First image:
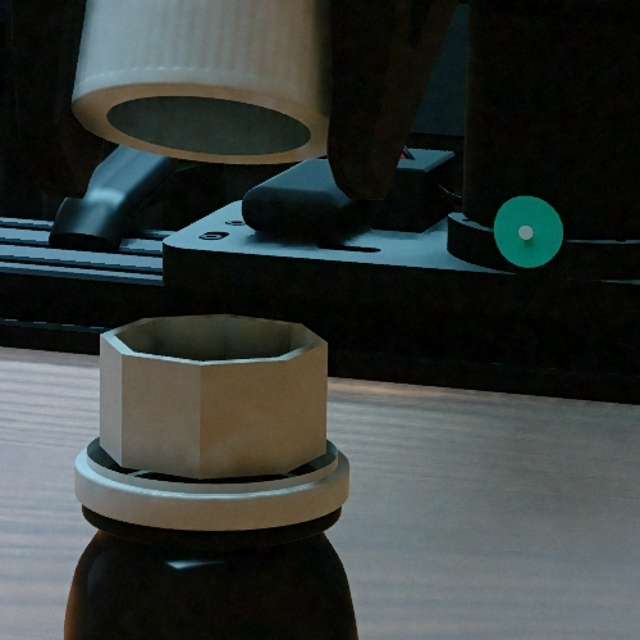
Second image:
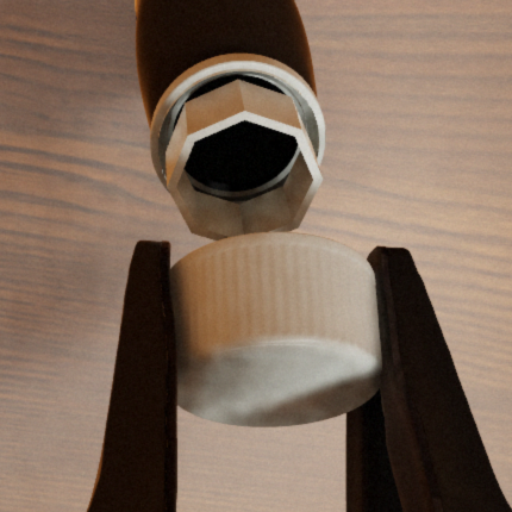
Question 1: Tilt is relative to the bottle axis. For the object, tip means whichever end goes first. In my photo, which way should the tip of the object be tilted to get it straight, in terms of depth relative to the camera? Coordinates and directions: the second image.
Away from the camera
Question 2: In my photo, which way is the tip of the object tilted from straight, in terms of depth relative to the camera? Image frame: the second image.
Toward the camera
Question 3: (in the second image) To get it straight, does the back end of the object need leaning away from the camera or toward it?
Toward the camera
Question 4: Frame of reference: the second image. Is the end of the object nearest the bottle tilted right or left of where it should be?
right
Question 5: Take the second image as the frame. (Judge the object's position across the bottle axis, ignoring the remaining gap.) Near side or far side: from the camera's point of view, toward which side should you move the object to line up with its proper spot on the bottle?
Near side
